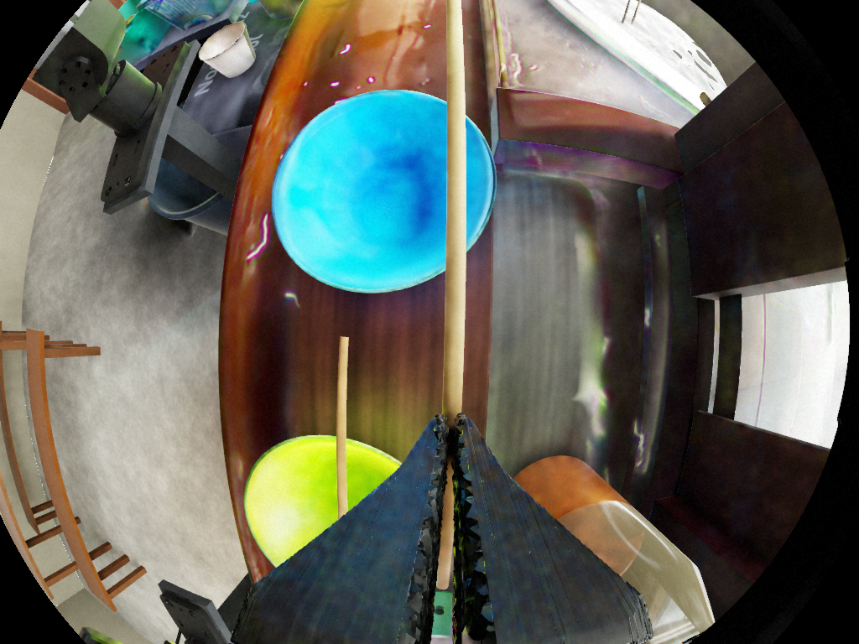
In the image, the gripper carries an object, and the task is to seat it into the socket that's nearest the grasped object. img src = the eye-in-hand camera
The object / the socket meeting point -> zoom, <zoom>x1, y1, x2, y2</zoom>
<zoom>380, 544, 480, 644</zoom>
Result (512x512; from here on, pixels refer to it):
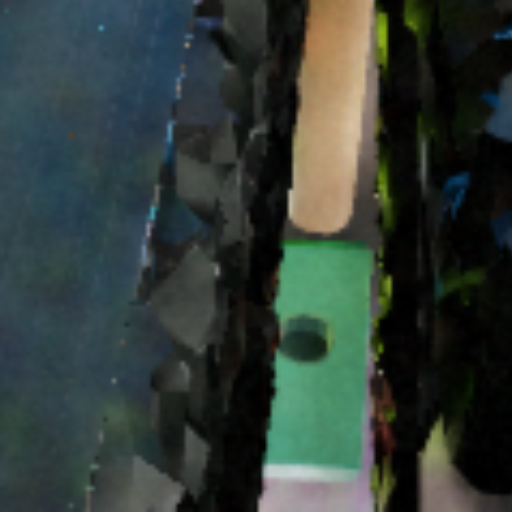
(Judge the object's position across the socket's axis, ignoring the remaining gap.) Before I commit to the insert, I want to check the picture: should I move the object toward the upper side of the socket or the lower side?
Move it toward the upper side in the picture.
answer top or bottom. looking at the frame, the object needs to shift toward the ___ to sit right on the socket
top
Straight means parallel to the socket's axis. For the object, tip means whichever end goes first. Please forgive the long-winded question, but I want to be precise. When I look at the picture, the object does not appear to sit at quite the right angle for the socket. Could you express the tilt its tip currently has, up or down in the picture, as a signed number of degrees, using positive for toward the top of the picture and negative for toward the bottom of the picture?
-9°
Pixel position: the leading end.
(320, 207)
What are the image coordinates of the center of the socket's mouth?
(305, 338)
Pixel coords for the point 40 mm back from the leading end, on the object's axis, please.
(333, 15)
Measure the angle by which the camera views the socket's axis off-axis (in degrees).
13 degrees
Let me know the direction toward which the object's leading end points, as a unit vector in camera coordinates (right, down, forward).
[0.00, 0.95, 0.30]
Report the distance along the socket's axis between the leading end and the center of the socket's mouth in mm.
Hard to tell from nearly end-on: about 74 to 101 mm. A look from the side would help.
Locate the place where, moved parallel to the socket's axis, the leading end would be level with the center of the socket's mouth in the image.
(296, 356)
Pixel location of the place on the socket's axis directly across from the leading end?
(331, 182)
